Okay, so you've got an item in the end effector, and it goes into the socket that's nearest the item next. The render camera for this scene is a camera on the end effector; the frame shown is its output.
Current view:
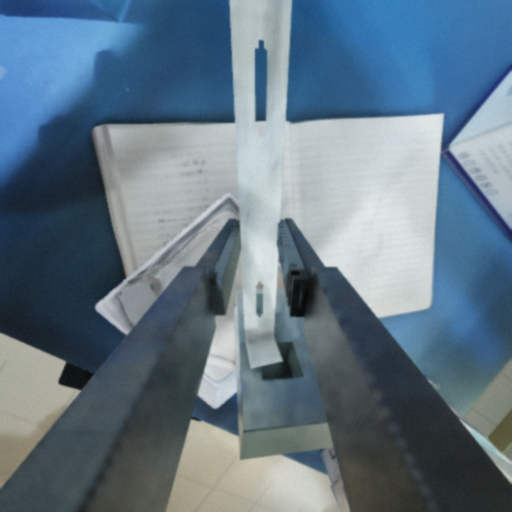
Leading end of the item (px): [263, 351]
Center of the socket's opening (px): [278, 359]
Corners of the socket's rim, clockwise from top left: [256, 343], [292, 341], [304, 377], [261, 380]
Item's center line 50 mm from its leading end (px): [264, 283]
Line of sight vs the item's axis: 36°
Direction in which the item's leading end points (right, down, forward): [0.01, 0.89, 0.45]
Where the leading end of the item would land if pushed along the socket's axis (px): [262, 353]

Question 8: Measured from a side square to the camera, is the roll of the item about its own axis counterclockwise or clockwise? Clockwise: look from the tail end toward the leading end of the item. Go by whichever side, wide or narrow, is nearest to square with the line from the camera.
Counterclockwise

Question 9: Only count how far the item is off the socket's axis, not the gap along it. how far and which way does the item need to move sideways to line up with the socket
10.0 mm right

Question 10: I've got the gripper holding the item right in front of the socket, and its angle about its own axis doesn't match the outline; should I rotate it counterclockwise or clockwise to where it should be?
Rotate it 6° clockwise.

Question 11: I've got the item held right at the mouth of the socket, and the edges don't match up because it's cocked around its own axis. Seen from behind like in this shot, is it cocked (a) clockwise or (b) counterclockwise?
b

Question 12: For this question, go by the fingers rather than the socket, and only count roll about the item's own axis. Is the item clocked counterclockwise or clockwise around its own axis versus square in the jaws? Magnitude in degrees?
Counterclockwise, 14°

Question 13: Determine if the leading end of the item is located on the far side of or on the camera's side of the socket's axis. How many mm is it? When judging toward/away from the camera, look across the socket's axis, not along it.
Far side, 0.6 mm

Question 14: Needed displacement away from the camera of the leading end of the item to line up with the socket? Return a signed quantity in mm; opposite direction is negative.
-0.6

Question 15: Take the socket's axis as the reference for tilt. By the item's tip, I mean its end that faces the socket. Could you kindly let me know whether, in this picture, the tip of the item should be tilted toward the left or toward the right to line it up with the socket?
The tip should be tilted toward the left.

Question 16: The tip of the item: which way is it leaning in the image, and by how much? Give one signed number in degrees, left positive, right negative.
-5°
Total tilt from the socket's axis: 5°
